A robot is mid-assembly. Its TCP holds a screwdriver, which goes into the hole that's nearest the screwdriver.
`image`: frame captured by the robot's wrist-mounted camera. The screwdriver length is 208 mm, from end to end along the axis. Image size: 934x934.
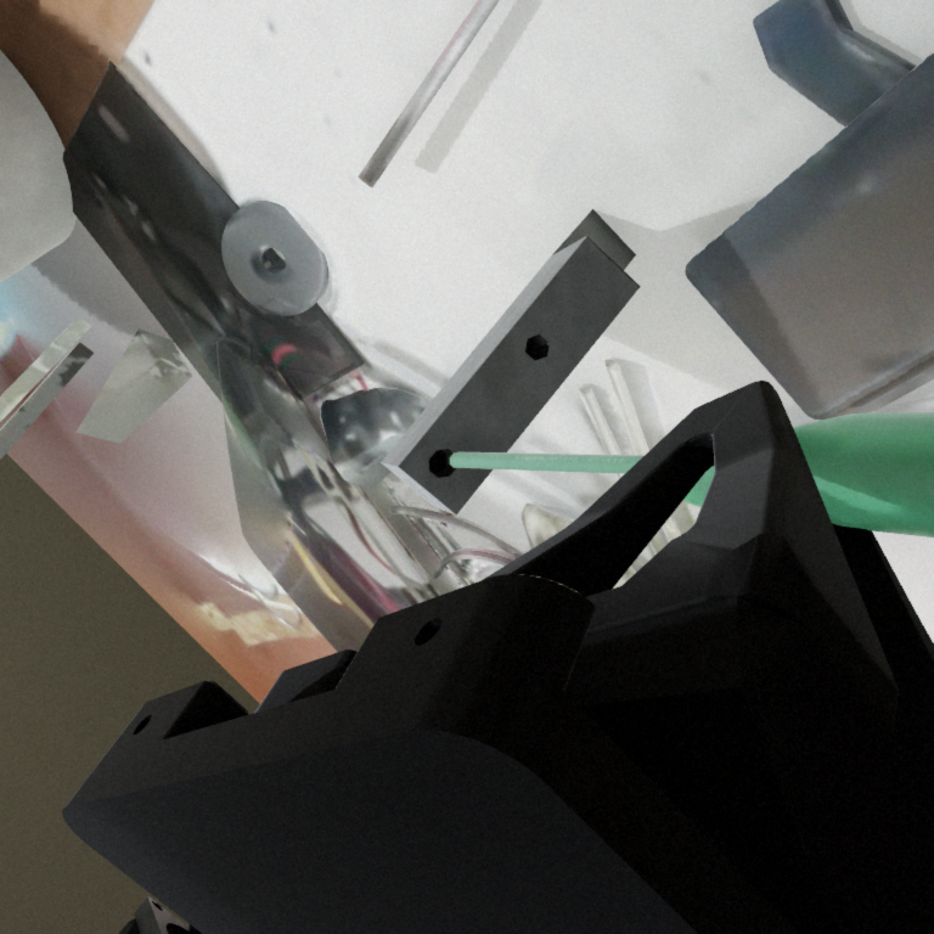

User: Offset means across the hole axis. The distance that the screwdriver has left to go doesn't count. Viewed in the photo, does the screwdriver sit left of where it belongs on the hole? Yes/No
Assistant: No
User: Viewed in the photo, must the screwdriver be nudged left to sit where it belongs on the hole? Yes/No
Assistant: Yes
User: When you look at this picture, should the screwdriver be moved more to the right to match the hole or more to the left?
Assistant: left
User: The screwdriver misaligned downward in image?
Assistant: No
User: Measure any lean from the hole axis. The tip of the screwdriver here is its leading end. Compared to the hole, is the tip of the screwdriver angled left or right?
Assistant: Left.
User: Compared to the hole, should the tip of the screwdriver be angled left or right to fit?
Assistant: Right.
